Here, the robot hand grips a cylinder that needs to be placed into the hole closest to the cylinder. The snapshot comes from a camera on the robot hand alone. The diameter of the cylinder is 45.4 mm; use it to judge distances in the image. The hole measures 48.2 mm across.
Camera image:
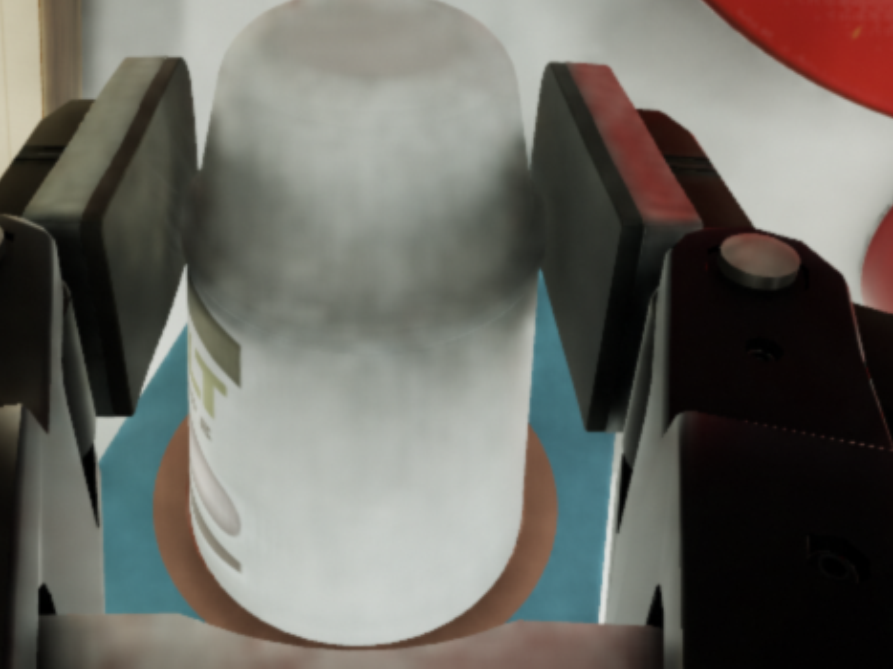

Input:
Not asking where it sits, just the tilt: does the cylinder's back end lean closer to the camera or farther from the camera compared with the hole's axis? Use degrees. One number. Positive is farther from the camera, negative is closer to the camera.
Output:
-1
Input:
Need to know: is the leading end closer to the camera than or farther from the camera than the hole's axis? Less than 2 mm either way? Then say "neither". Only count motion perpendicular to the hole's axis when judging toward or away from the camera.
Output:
closer
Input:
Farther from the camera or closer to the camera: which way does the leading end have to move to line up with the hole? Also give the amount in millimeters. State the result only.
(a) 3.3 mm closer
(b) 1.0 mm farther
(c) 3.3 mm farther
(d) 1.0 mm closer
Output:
c
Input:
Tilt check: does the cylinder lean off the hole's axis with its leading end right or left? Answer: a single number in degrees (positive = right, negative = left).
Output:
0
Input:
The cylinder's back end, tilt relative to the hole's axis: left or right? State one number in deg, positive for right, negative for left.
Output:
0
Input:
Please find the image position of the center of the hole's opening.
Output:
(356, 480)
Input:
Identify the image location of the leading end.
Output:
(356, 490)
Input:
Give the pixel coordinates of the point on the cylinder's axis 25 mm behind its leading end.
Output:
(360, 363)
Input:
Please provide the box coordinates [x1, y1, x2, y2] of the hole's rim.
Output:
[185, 360, 524, 641]
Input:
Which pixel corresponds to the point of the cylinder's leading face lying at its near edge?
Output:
(353, 647)
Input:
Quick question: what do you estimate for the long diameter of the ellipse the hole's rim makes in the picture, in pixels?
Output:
340
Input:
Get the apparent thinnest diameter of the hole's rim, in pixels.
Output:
280
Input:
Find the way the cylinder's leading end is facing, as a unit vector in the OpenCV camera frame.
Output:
[-0.02, 0.80, 0.60]
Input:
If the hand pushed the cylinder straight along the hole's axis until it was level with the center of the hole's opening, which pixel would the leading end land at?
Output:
(356, 499)
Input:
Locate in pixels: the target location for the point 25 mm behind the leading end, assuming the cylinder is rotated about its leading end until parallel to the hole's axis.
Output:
(358, 362)
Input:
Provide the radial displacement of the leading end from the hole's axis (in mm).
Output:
3.3
